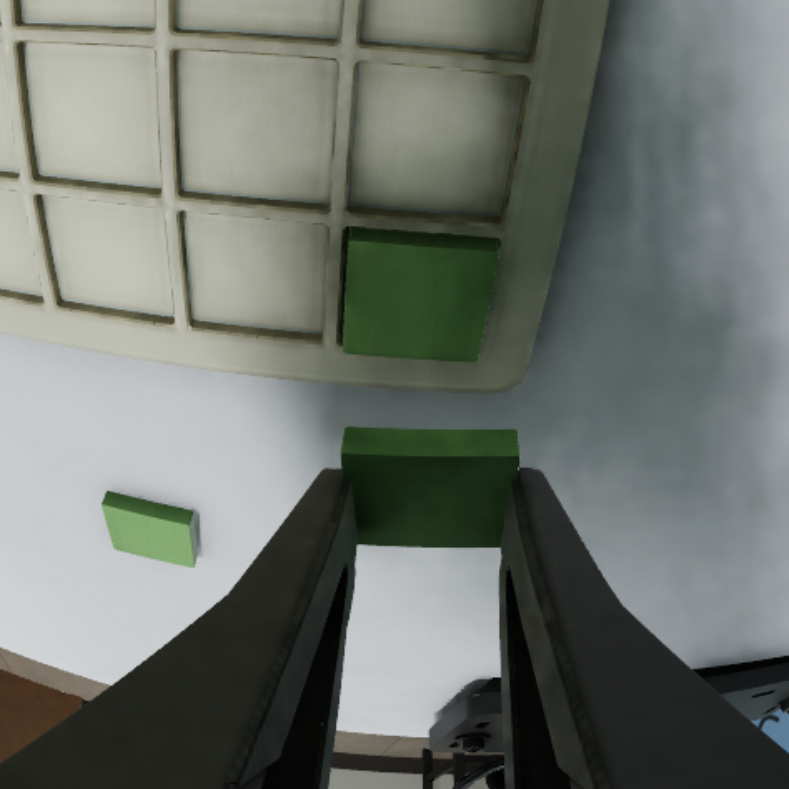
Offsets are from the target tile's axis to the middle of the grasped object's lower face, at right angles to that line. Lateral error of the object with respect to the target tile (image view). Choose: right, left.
Right

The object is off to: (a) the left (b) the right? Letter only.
b

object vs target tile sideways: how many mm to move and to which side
1.3 mm, left

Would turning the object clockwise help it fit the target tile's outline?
Yes.

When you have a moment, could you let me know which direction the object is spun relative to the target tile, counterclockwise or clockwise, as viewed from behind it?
Counterclockwise

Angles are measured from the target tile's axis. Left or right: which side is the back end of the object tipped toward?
Left

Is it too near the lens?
No
